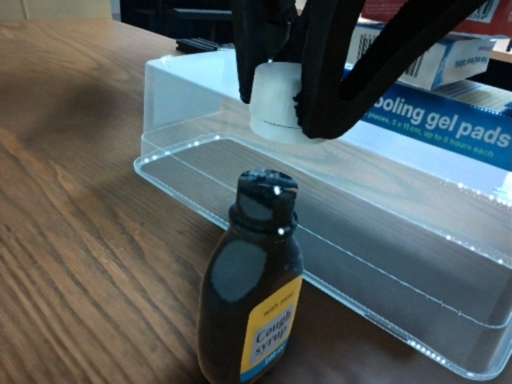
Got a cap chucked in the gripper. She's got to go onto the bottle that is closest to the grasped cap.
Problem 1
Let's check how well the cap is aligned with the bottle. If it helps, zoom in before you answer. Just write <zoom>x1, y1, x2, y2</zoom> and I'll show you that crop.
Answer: <zoom>150, 20, 400, 270</zoom>
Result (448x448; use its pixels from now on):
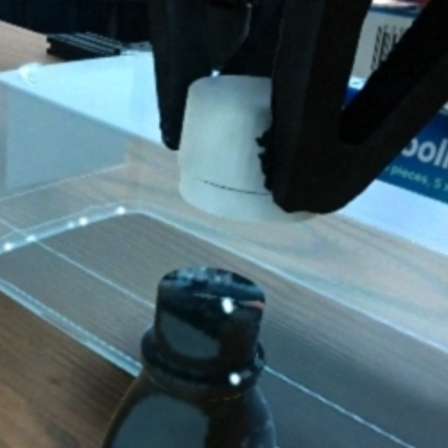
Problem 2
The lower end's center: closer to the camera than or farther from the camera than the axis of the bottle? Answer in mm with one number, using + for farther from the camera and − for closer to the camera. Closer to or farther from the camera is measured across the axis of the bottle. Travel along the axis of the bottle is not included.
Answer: -3.6
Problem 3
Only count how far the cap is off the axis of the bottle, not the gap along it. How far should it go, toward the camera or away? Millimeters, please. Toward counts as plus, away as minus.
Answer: -3.6 mm
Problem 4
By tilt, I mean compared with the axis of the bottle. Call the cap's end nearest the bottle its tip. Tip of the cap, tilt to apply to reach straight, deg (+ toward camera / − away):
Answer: -4°
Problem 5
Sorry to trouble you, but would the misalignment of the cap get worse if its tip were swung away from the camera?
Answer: No
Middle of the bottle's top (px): (211, 292)
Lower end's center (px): (251, 198)
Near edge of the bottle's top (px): (206, 320)
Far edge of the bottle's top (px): (215, 267)
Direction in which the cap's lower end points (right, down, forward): [-0.10, 0.89, 0.45]
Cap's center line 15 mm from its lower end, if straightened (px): (263, 124)
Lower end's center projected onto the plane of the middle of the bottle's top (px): (234, 303)
